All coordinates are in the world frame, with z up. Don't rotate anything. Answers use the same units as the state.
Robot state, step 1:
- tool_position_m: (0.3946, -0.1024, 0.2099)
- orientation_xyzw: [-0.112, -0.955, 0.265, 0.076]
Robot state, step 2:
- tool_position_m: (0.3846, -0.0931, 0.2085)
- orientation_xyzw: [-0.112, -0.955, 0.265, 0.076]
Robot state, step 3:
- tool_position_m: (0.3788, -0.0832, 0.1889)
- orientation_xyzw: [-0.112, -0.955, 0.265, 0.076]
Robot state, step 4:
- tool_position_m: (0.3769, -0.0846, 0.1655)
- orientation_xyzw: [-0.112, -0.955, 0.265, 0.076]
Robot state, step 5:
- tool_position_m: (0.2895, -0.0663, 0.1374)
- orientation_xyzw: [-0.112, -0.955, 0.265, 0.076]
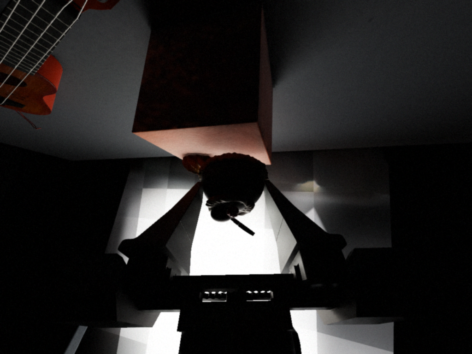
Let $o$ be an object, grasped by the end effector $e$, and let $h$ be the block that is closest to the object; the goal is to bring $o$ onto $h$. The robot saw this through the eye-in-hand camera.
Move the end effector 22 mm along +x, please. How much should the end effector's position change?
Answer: (0.0220, 0.0000, 0.0000)

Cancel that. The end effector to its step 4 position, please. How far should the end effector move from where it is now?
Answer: (0.0874, -0.0183, 0.0281)

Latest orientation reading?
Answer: [-0.112, -0.955, 0.265, 0.076]
